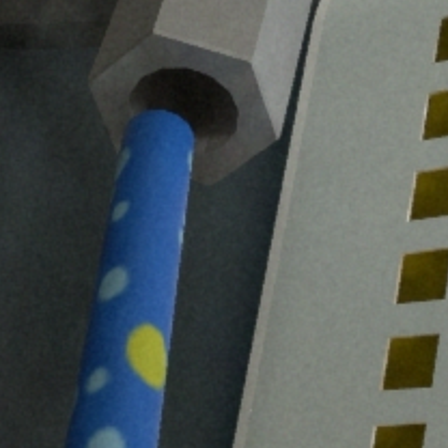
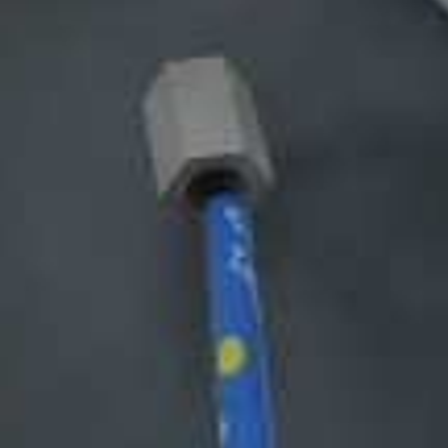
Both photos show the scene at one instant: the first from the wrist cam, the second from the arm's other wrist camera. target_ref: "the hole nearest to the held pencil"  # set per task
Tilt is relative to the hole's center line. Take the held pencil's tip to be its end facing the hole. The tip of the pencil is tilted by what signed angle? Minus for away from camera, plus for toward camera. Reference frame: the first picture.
-8°

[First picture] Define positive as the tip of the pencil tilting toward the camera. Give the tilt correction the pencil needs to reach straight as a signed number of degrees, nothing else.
8

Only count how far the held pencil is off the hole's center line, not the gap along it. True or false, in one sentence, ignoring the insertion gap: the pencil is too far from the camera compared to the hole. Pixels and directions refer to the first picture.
True, it is too far from the camera.

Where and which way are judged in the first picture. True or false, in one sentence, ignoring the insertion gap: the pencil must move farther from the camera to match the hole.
False, it must not move farther from the camera.

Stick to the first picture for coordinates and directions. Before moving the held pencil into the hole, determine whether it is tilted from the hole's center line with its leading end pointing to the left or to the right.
Left

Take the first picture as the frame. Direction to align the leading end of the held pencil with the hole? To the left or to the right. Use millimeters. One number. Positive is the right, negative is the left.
1.5

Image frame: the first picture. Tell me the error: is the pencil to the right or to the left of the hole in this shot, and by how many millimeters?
To the left, 1.5 millimeters
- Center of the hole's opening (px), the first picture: (183, 112)
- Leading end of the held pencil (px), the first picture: (158, 139)
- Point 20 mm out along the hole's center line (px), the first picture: (140, 250)
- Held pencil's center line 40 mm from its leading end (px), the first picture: (116, 415)
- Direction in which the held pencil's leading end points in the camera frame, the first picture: [-0.04, -0.53, 0.84]
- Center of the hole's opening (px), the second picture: (217, 190)
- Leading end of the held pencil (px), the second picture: (225, 211)
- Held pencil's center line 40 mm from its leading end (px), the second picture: (242, 392)
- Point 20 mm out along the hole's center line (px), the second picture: (235, 283)
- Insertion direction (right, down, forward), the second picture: [-0.07, -0.83, 0.55]
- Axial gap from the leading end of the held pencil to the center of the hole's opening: 2.7 mm
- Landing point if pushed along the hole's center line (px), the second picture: (222, 199)
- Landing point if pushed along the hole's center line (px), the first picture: (164, 122)

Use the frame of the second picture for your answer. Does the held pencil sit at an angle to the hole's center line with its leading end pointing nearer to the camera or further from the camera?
Further
